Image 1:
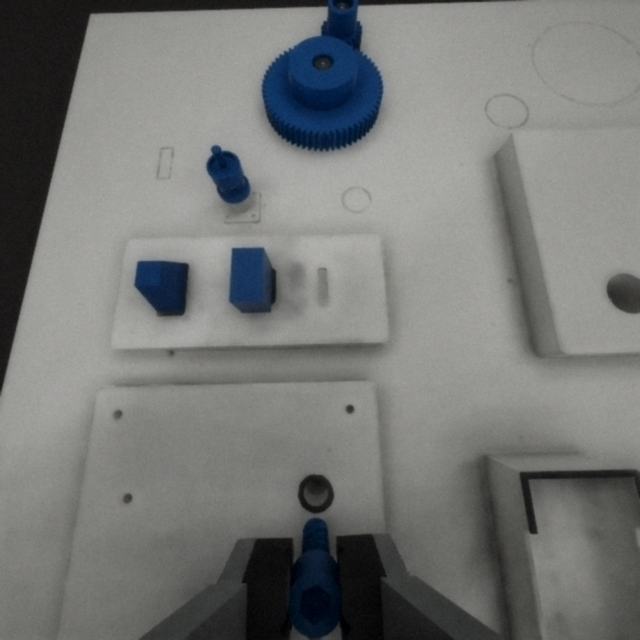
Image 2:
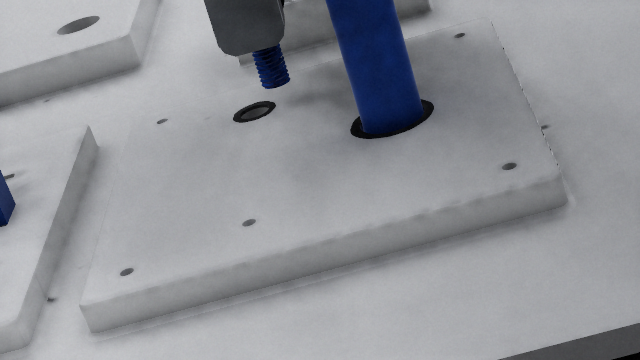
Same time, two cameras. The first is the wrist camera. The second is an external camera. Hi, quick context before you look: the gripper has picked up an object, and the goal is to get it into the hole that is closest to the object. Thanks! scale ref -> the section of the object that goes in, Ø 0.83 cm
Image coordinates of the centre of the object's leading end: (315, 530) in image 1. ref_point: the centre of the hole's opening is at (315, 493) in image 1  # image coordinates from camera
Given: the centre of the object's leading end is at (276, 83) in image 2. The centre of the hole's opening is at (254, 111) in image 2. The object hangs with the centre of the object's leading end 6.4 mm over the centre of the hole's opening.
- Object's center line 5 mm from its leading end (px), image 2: (270, 66)
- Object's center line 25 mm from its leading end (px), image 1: (315, 592)
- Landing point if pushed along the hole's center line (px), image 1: (316, 520)
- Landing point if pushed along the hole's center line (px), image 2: (283, 103)
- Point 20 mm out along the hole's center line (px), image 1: (314, 524)
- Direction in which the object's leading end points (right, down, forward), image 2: [0.28, 0.88, 0.39]
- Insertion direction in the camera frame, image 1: [0.01, 0.22, 0.98]
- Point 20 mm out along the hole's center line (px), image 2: (232, 47)

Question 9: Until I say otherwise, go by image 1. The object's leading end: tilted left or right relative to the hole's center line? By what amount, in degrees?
Left, 1.2 degrees

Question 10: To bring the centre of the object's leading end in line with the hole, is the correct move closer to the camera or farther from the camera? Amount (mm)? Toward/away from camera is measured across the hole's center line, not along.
Closer, 8 mm

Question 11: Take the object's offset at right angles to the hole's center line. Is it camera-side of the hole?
No.
